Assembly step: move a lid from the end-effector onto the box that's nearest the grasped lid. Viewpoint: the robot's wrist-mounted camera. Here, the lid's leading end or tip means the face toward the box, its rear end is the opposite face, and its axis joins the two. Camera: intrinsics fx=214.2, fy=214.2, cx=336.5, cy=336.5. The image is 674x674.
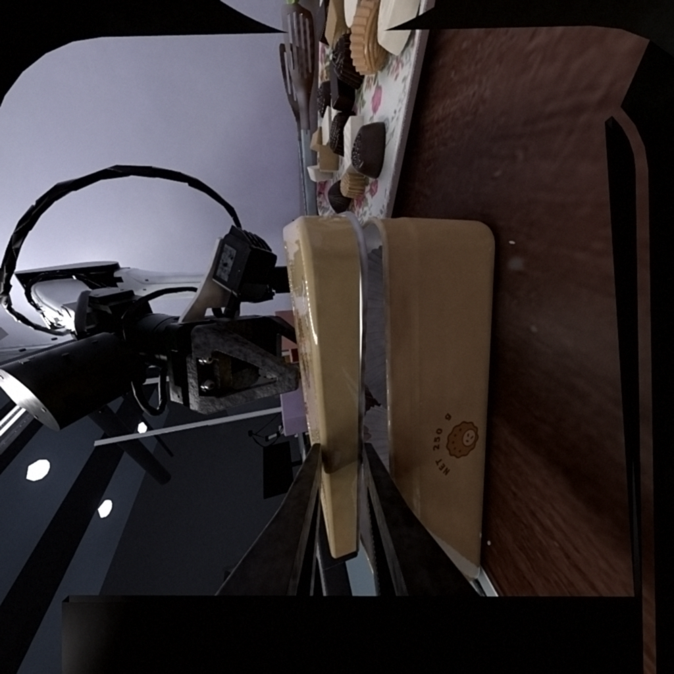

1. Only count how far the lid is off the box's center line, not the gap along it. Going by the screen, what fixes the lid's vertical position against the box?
Bring it lower
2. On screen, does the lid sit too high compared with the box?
Yes
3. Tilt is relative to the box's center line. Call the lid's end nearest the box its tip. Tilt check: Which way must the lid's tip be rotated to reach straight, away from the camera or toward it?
The tip must be rotated 3° away from the camera.
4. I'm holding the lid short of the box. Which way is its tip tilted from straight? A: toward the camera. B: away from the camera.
A
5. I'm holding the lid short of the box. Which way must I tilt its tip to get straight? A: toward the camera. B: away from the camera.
B
